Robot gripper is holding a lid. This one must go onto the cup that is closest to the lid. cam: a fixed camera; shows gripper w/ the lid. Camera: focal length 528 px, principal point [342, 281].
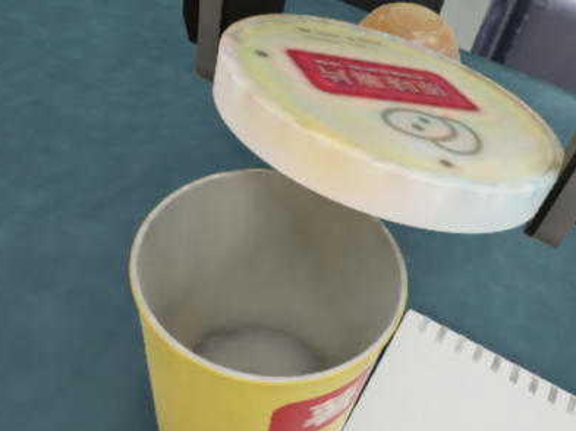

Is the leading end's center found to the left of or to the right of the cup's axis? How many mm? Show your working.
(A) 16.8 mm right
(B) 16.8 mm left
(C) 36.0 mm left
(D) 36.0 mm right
Leading end at [385, 127], cup at [276, 259]
Gap along the axis ≈ 35.8 mm
Pushed straight on, it lands at [349, 241]
Its miss has a component of 66.6 px to the right
Scale that way ≈ 3.96 px/mm
Offset = 66.6 / 3.96 = 16.8 mm
So: A

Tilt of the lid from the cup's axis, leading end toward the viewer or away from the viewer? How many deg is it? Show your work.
If it were straight, the lid would be seen about 57° from end-on
It's seen about 68° from end-on
Its tail end leans 68 - 57 = 11° away from the viewer, so its leading end points toward the viewer
So: 11° toward

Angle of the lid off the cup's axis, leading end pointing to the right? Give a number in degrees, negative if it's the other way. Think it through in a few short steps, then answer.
Leading end at [385, 127]
10 mm back along its center line: [402, 81]
If it were straight, that would be at [398, 84]
The difference has a component of 3.5 px to the right
At about 5.08 px/mm, that's 3.5 / 5.08 = 0.7 mm
Its tail end leans asin(0.7 / 10) = 4° that way, so its leading end points to the left
So: -4

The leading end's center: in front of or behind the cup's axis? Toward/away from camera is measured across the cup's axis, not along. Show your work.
Leading end at [385, 127], cup at [276, 259]
Gap along the axis ≈ 35.8 mm
Pushed straight on, it lands at [349, 241]
Its miss has a component of 34.6 px away from the viewer
Scale that way ≈ 2.92 px/mm
Offset = 34.6 / 2.92 = 11.8 mm
So: Behind
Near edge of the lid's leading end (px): [379, 218]
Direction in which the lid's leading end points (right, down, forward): [-0.29, 0.72, 0.63]
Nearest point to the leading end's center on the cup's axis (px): [295, 140]
